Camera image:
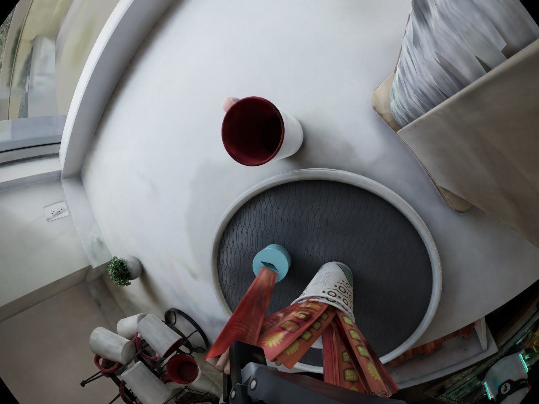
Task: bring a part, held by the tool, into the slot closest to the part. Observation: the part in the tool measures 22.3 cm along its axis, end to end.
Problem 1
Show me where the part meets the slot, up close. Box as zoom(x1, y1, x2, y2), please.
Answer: zoom(230, 240, 330, 340)
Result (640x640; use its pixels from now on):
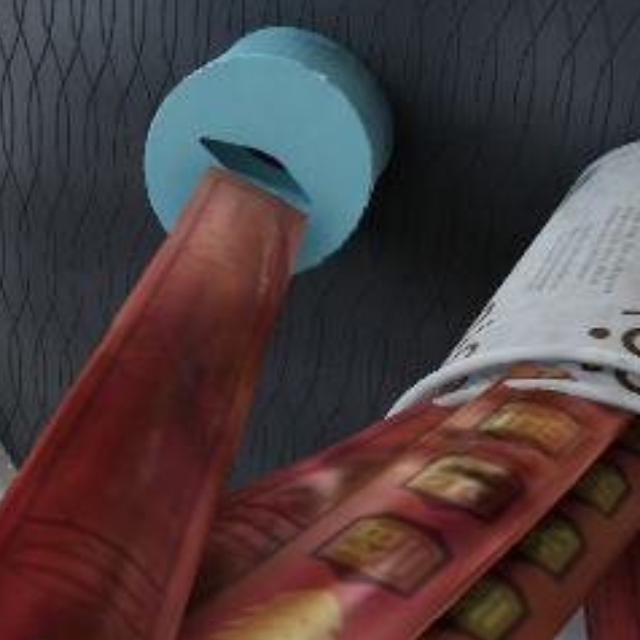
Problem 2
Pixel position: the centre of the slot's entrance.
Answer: [257, 168]
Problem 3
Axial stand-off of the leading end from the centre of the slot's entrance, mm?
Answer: Unclear from nearly end-on: probably 0 to 6 mm. A look from the side would help.
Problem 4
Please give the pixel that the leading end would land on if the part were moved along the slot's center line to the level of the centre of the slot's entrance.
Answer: [260, 187]
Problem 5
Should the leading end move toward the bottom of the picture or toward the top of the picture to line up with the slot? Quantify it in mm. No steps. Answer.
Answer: up, 5 mm
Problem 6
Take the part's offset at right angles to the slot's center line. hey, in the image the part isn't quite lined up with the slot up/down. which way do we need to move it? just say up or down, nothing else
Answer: up
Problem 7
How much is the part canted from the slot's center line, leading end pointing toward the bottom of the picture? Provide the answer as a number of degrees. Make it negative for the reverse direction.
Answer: -4.5
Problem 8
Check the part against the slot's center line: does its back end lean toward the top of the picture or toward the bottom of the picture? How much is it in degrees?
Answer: down, 4.5°
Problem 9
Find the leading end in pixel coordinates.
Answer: [260, 189]
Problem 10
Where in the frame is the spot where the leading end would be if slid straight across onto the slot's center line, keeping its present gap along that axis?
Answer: [256, 169]
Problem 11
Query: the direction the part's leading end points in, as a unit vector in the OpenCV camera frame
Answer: [0.12, 0.03, 0.99]
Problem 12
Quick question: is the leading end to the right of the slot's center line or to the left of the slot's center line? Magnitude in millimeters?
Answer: right, 1 mm
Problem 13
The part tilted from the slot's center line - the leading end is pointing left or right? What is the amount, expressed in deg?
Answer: left, 1.4°
